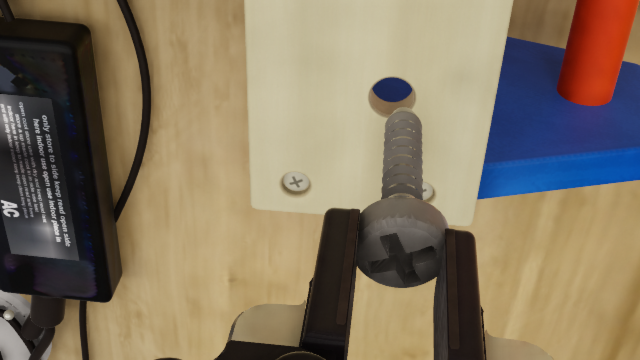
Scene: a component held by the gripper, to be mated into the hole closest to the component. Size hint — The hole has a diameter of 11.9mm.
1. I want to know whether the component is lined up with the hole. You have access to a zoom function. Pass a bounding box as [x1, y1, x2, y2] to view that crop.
[330, 0, 560, 230]
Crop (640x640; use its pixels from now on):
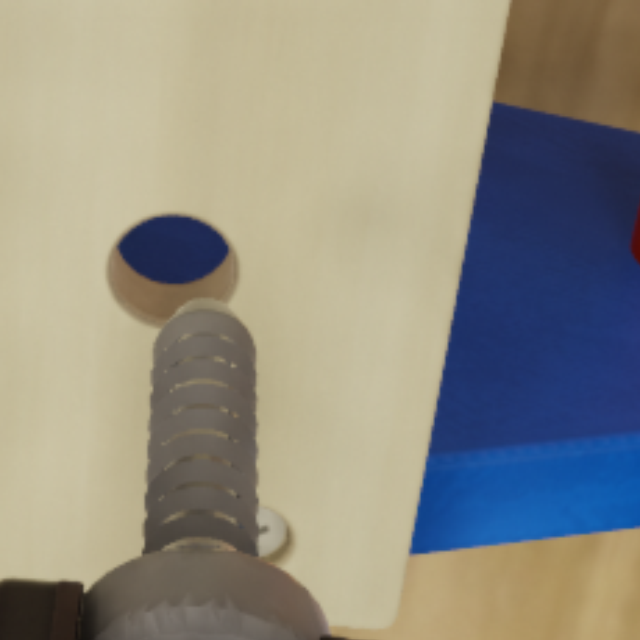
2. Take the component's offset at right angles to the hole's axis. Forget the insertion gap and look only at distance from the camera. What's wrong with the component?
Too close to the camera.
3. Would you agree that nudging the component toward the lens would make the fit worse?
Yes
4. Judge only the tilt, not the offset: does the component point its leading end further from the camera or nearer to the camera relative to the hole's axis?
Nearer
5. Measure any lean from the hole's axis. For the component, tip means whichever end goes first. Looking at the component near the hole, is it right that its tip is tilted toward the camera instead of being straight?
Yes
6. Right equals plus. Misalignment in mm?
3.2 mm
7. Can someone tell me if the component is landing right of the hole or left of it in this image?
It's landing right of it.
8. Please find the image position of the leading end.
[204, 323]
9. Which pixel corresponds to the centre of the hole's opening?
[172, 272]
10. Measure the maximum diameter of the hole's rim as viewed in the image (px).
123
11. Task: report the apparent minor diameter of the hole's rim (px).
107
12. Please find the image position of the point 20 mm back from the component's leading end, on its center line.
[202, 462]
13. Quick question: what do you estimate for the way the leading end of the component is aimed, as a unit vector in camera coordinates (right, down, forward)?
[0.09, -0.64, 0.77]
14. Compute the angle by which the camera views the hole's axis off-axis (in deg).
29
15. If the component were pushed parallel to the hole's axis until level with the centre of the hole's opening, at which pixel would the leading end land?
[206, 214]
